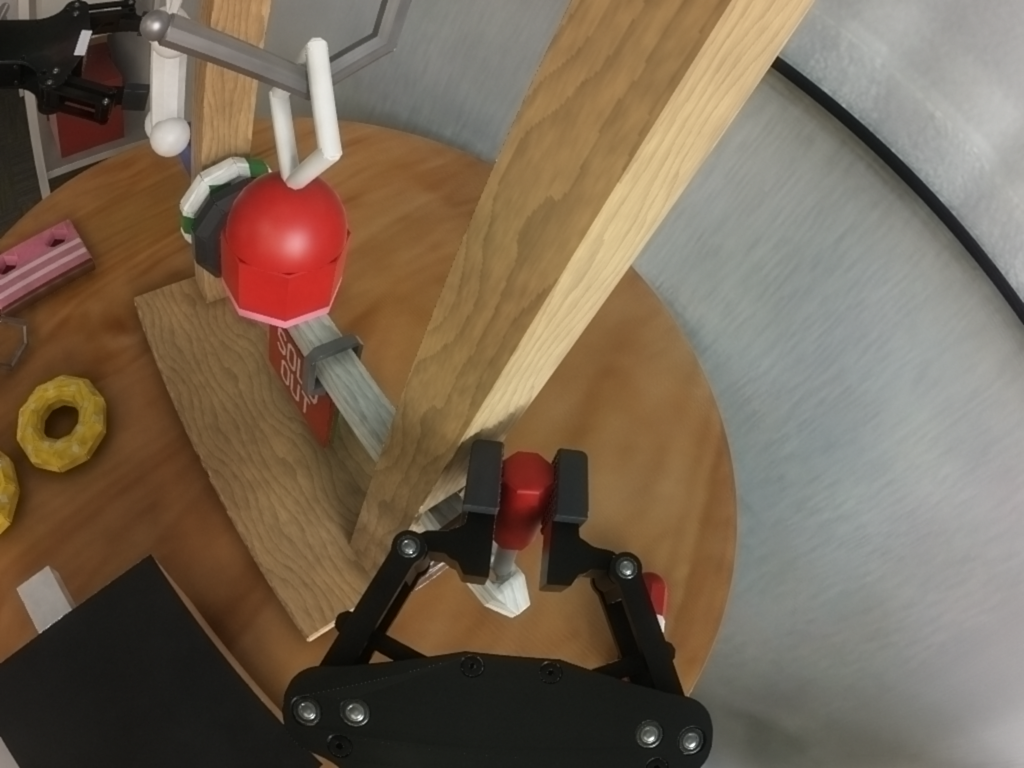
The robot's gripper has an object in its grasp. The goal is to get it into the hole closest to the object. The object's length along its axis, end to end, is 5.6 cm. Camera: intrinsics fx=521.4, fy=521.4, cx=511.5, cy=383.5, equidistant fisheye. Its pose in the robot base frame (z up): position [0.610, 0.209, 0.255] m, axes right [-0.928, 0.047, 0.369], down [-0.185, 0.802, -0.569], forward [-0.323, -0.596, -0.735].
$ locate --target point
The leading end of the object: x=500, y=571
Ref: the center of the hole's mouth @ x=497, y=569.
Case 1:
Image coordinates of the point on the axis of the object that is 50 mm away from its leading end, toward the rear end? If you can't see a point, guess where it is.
x=524, y=484

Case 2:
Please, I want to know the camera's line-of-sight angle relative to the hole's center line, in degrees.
26°

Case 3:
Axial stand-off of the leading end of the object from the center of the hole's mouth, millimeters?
1.3 mm

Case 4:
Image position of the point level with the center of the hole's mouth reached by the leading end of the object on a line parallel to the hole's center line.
x=499, y=572

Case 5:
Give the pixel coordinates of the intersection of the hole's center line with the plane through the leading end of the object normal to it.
x=499, y=568

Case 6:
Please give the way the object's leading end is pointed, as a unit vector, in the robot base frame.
[-0.23, 0.16, -0.96]

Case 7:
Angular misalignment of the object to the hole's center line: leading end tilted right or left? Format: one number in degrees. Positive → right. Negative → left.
13

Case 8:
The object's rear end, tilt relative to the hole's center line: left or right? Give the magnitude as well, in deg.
Left, 13°

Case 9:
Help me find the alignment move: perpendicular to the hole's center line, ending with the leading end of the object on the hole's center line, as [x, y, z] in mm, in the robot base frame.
[0.4, -1.1, 0.0]

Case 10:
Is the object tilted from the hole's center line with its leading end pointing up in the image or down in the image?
Down

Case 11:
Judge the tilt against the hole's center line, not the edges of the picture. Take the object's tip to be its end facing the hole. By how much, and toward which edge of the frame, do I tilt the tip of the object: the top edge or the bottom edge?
9° toward the top edge

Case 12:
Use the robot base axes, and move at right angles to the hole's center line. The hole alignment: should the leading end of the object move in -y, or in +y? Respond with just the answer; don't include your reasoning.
-y

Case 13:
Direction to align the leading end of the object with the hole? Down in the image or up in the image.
Up

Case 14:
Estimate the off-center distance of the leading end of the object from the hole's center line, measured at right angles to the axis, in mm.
1.2 mm
